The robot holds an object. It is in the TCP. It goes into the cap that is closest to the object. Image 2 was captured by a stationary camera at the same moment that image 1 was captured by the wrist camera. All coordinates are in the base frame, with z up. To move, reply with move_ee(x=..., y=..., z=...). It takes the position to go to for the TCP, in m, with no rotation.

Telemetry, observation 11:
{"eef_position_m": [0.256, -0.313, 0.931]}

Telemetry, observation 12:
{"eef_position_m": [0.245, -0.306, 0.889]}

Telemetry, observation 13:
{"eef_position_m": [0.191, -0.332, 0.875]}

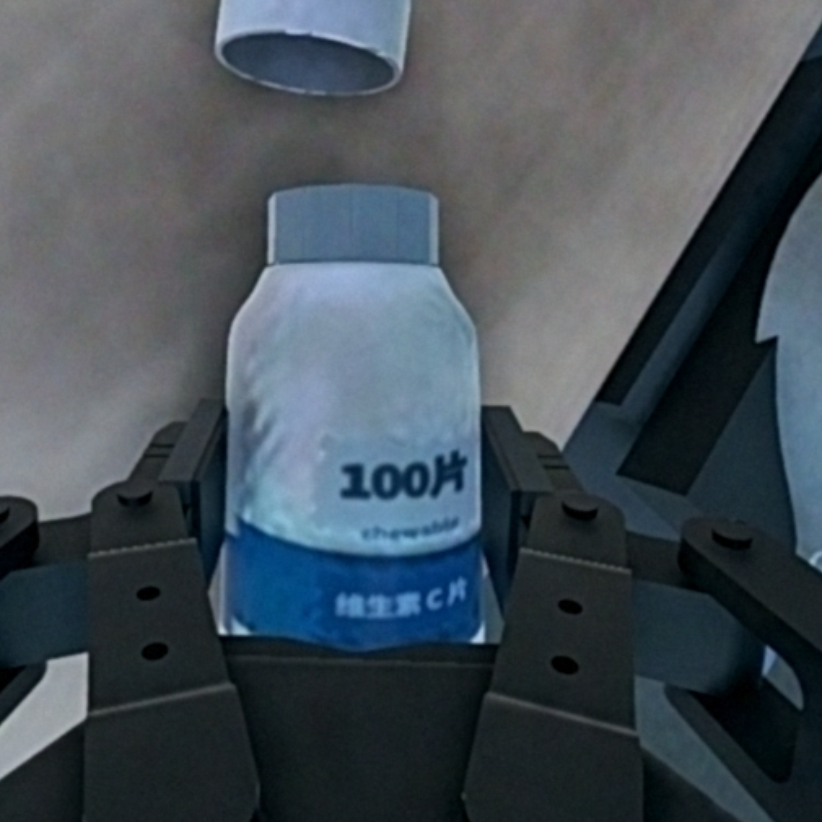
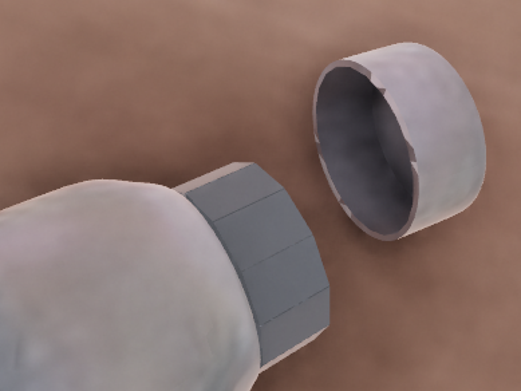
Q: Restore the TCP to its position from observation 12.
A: move_ee(x=0.245, y=-0.306, z=0.889)
